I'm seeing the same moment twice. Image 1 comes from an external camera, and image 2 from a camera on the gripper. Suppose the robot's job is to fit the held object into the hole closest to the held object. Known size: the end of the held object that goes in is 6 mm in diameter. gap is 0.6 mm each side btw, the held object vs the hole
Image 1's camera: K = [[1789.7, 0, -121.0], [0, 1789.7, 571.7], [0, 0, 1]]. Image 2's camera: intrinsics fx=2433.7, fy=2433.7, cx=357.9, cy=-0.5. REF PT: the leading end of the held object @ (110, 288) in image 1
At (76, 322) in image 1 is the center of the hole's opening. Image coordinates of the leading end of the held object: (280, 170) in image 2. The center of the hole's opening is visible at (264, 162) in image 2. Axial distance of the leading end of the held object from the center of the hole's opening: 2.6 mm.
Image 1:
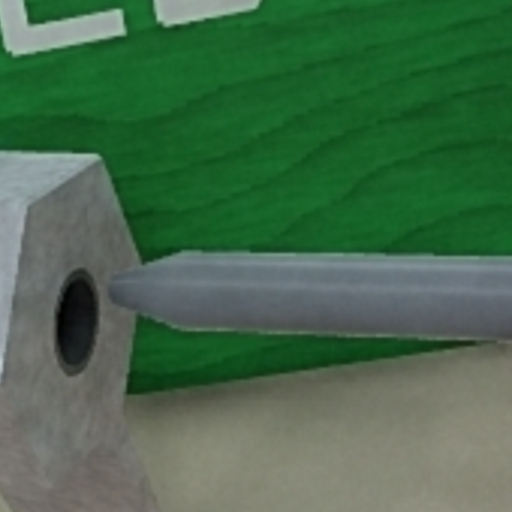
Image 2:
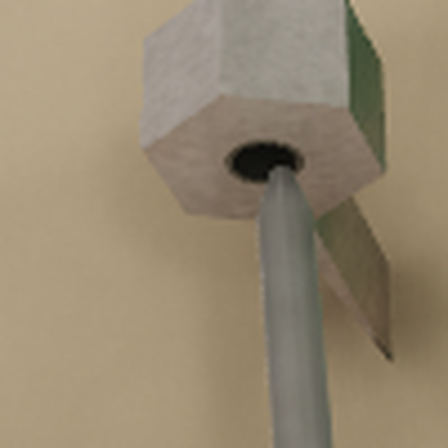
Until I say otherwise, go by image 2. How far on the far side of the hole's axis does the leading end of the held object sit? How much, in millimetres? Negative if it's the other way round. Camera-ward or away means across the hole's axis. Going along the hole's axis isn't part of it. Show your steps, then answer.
Image 2: leading end at (280, 170), hole at (264, 162)
Image 1: leading end at (110, 288), hole at (76, 322)
Let g be the gap along the axis, d the offset away from image 2's camera, and s the offset to the right in image 2
s ≈ 1.7 mm
In image 2 it looks 0.8 mm out along the axis: 0.82 g + 0.57 d = 0.8
In image 1 it looks -2.9 mm across the axis (down is positive): 0.84 d - 0.54 s = -2.9
Solving: g = 2.6 mm, d = -2.4 mm
So: -2.4

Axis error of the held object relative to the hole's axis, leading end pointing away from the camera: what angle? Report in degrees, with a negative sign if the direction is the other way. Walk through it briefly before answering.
If it were straight, the held object would be seen about 56° from end-on
It's seen about 55° from end-on
Its back end leans 56 - 55 = 1° towards the camera, so its leading end points away from the camera
So: +1

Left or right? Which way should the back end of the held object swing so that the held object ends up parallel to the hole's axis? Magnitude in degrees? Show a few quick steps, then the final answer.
Leading end at (280, 170)
30 mm back along its center line: (300, 418)
If it were straight, that would be at (283, 419)
The difference has a component of 17.1 px right
At about 10.06 px/mm, that's 17.1 / 10.06 = 1.7 mm
Its back end leans asin(1.7 / 30) = 3° that way, so its leading end points left
So: left, 3°

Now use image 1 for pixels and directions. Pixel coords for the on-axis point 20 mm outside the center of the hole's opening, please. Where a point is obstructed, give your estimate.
(319, 340)

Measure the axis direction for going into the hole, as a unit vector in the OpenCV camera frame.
[-0.85, -0.14, 0.51]

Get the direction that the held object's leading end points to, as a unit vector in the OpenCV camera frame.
[-0.87, -0.10, 0.47]

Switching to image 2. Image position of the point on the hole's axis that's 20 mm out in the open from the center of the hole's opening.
(266, 322)

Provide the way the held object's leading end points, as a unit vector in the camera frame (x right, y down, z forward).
[-0.09, -0.78, 0.62]

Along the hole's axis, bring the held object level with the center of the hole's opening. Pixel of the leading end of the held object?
(280, 150)

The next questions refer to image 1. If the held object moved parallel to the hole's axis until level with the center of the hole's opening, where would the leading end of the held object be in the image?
(81, 286)
